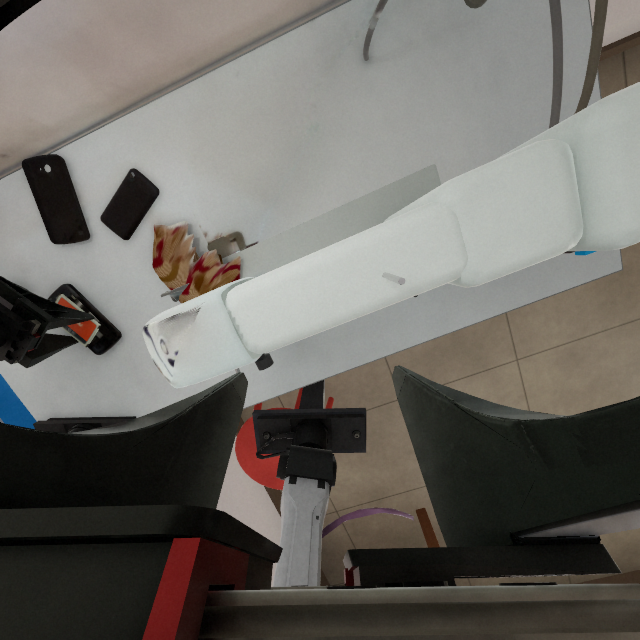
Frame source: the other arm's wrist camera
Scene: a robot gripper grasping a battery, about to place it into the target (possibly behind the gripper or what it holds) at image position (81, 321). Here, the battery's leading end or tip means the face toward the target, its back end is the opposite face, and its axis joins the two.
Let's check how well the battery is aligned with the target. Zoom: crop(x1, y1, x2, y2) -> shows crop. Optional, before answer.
crop(40, 250, 150, 360)
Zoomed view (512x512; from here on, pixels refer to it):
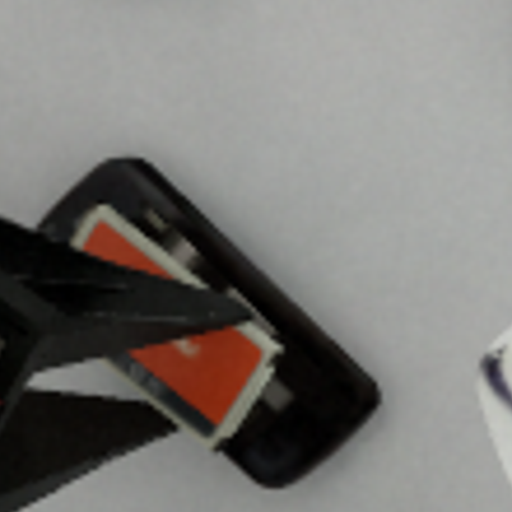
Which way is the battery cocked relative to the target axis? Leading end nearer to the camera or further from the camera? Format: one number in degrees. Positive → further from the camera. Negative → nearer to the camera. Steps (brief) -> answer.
If it were straight, the battery would be seen about 48° from end-on
It's seen about 51° from end-on
Its back end leans 51 - 48 = 3° further from the camera, so its leading end points nearer to the camera
Final answer: -3
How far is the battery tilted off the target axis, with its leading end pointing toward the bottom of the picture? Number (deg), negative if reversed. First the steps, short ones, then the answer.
Leading end at (163, 327)
10 mm back along its center line: (135, 333)
If it were straight, that would be at (137, 334)
The difference has a component of 2.0 px toward the top of the picture
At about 2.79 px/mm, that's 2.0 / 2.79 = 0.7 mm
Its back end leans asin(0.7 / 10) = 4° that way, so its leading end points toward the bottom of the picture
Final answer: 4
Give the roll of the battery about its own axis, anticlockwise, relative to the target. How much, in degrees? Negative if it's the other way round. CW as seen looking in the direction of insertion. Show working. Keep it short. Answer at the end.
Across its leading end, its midline runs from (72, 253) to (254, 401)
Matched to the target, that would run from (82, 239) to (243, 414)
So it's rolled about 10° anticlockwise
Final answer: 10
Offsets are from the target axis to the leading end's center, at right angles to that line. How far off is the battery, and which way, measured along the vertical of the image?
4.8 mm toward the top
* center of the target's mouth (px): (192, 333)
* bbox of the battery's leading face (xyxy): [42, 200, 286, 451]
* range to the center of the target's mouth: 63.3 cm
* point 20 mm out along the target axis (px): (142, 347)
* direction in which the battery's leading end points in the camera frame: [0.10, -0.20, 0.98]
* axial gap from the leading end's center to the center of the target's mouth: 6.9 mm
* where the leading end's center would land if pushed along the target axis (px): (180, 323)
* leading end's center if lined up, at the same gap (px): (175, 337)
